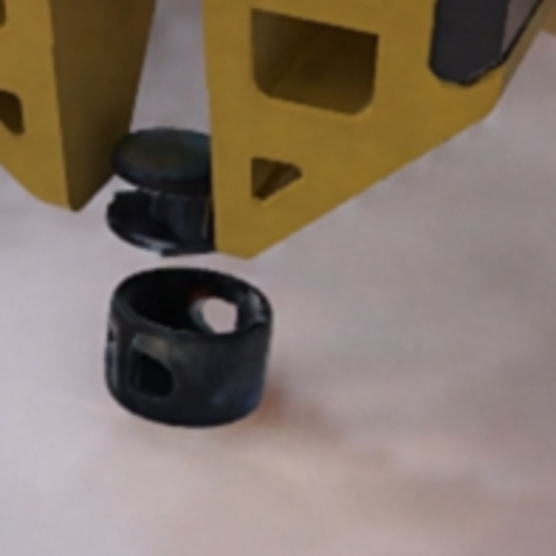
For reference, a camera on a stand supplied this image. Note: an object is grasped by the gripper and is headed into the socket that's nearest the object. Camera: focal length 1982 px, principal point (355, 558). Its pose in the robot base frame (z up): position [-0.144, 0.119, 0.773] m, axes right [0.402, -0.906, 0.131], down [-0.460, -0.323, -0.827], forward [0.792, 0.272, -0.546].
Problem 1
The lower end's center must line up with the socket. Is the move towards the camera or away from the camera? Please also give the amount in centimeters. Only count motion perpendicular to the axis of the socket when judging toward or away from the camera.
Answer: 0.32 cm towards

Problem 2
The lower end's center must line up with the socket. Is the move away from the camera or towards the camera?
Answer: towards

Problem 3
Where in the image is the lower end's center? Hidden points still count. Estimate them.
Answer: (172, 225)

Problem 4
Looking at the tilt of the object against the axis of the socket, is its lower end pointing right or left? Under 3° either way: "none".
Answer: none

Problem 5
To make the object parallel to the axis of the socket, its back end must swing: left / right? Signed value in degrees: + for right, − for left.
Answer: 0

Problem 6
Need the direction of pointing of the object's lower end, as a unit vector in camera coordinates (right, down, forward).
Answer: [-0.13, 0.81, 0.57]

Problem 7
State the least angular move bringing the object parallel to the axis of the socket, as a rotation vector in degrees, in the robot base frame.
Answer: [-1, 1, 0]

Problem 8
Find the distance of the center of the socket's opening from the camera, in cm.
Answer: 20.0 cm

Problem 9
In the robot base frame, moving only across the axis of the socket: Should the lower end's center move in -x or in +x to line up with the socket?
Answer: -x

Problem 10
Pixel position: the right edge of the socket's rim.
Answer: (260, 307)

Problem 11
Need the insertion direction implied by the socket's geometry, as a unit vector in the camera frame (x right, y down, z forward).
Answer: [-0.13, 0.83, 0.55]

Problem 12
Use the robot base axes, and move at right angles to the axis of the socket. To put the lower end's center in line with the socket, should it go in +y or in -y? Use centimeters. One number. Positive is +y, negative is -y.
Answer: -0.38

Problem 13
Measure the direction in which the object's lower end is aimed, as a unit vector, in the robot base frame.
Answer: [0.02, 0.01, -1.00]

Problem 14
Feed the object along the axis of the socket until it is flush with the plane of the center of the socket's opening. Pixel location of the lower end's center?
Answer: (167, 283)
